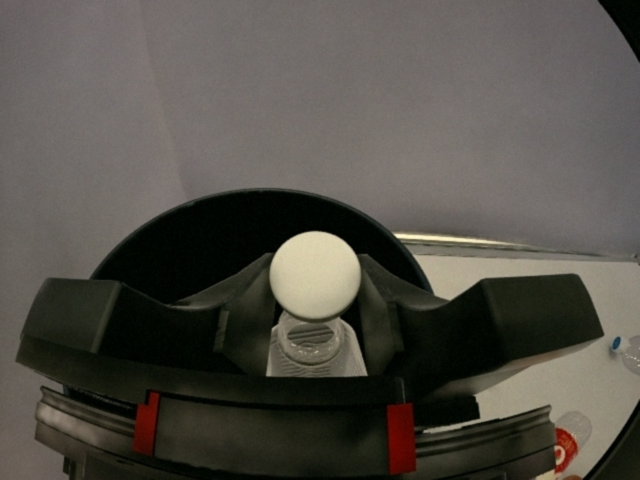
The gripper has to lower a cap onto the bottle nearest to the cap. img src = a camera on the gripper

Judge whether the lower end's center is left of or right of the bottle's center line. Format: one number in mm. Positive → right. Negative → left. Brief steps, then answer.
Lower end at (315, 280), bottle at (309, 322)
Gap along the axis ≈ 40.1 mm
Pushed straight on, it lands at (316, 324)
Its miss has a component of 7.0 px right
Scale that way ≈ 1.77 px/mm
Offset = 7.0 / 1.77 = 4.0 mm
Final answer: 4.0
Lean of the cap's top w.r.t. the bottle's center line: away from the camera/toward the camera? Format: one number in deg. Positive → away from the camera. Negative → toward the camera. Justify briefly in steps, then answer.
Lower end at (315, 280)
10 mm back along its center line: (315, 274)
If it were straight, that would be at (315, 266)
The difference has a component of 7.0 px toward the camera
At about 1.76 px/mm, that's 7.0 / 1.76 = 4.0 mm
Its top leans asin(4.0 / 10) = 24° that way, so its lower end points away from the camera
Final answer: -24
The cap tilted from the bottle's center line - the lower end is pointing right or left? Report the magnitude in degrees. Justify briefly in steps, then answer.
Lower end at (315, 280)
10 mm back along its center line: (315, 274)
If it were straight, that would be at (315, 266)
The difference has a component of 0.7 px left
At about 2.32 px/mm, that's 0.7 / 2.32 = 0.3 mm
Its top leans asin(0.3 / 10) = 2° that way, so its lower end points right
Final answer: Right, 2°
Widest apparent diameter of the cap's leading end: 86 px
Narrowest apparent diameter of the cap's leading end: 82 px
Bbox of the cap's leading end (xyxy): [273, 240, 358, 323]
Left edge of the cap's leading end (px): (272, 282)
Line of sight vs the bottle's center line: 31°
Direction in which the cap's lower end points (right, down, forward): [0.01, 0.39, 0.92]
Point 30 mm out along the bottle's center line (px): (307, 290)
